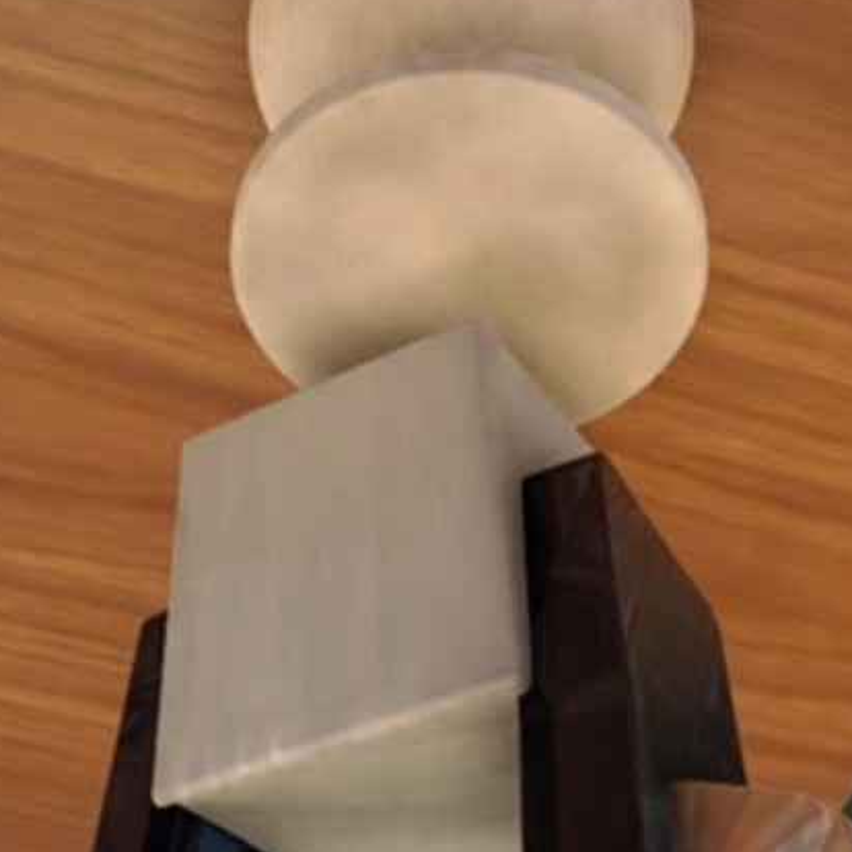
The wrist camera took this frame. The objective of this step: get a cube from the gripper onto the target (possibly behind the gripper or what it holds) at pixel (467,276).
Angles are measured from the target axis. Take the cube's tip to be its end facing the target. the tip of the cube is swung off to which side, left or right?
left
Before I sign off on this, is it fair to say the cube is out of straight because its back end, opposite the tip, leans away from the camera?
Yes
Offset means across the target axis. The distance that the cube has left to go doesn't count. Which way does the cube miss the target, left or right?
left
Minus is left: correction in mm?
4 mm
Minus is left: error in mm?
-4 mm
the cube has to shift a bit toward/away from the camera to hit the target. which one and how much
toward, 14 mm
